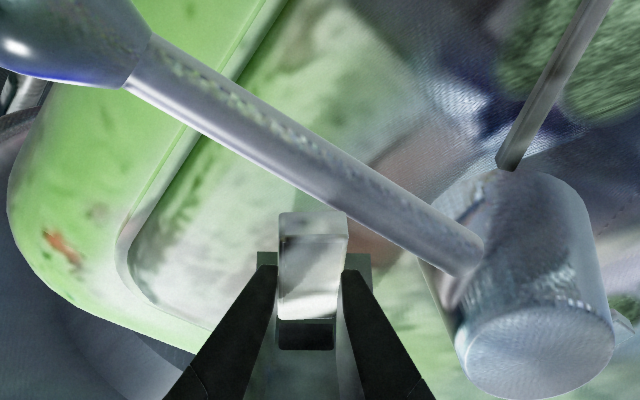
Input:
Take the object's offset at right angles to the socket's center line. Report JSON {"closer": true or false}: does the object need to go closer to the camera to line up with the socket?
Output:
{"closer": false}
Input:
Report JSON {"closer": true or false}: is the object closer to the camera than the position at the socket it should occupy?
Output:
{"closer": true}
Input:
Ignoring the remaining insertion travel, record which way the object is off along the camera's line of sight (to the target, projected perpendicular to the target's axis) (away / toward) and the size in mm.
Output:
Toward, 6 mm
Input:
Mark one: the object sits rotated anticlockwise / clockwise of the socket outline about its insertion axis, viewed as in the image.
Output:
anticlockwise
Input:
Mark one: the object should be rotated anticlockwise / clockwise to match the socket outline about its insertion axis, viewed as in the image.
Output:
clockwise
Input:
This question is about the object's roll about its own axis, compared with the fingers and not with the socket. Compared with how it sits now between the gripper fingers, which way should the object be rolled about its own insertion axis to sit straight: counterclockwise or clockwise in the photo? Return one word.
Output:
clockwise
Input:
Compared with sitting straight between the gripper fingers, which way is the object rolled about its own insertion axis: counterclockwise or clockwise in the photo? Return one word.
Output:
counterclockwise
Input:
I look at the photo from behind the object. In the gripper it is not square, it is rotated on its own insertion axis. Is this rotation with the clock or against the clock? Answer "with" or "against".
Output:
against
